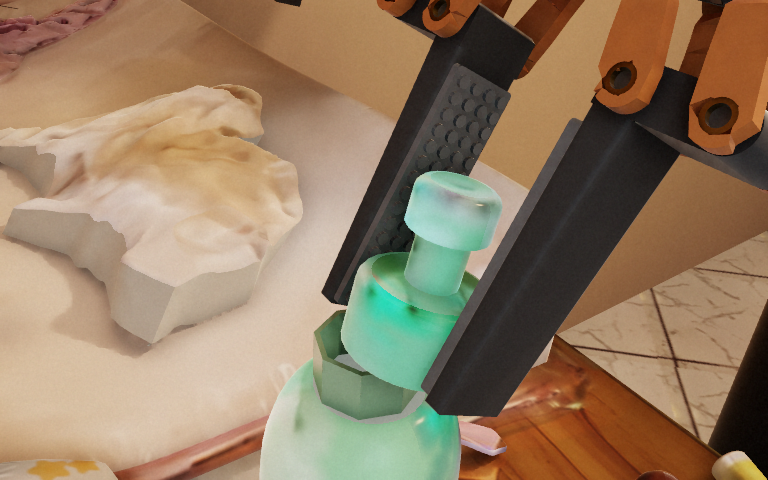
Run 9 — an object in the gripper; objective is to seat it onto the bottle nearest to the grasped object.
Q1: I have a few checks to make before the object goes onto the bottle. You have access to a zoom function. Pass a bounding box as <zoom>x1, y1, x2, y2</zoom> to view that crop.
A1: <zoom>100, 40, 540, 480</zoom>
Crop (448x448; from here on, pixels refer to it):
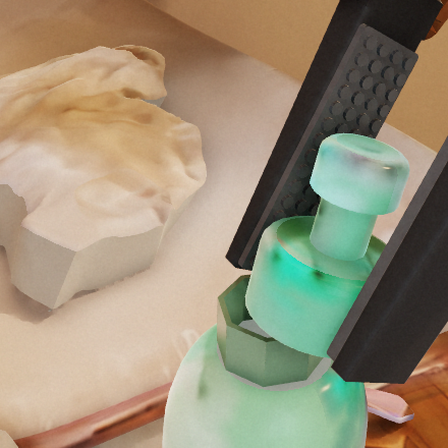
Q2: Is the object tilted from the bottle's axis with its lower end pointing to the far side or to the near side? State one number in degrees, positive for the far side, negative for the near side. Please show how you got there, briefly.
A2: If it were straight, the object would be seen about 51° from end-on
It's seen about 59° from end-on
Its top leans 59 - 51 = 8° to the far side, so its lower end points to the near side
Answer: -8
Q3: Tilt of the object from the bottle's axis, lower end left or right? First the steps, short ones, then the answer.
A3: Lower end at (315, 314)
30 mm back along its center line: (352, 198)
If it were straight, that would be at (327, 203)
The difference has a component of 25.4 px right
At about 4.72 px/mm, that's 25.4 / 4.72 = 5.4 mm
Its top leans asin(5.4 / 30) = 10° that way, so its lower end points left
Answer: left
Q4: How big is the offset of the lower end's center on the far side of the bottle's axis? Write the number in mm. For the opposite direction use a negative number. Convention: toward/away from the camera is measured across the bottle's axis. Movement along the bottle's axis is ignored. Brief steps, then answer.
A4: Lower end at (315, 314), bottle at (273, 304)
Gap along the axis ≈ 5.9 mm
Pushed straight on, it lands at (313, 333)
Its miss has a component of 26.2 px to the near side
Scale that way ≈ 2.69 px/mm
Offset = 26.2 / 2.69 = 9.7 mm
Answer: -9.7
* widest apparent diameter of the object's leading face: 145 px
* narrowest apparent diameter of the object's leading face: 75 px
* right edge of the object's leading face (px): (385, 331)
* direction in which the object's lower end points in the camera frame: [-0.25, 0.89, 0.39]
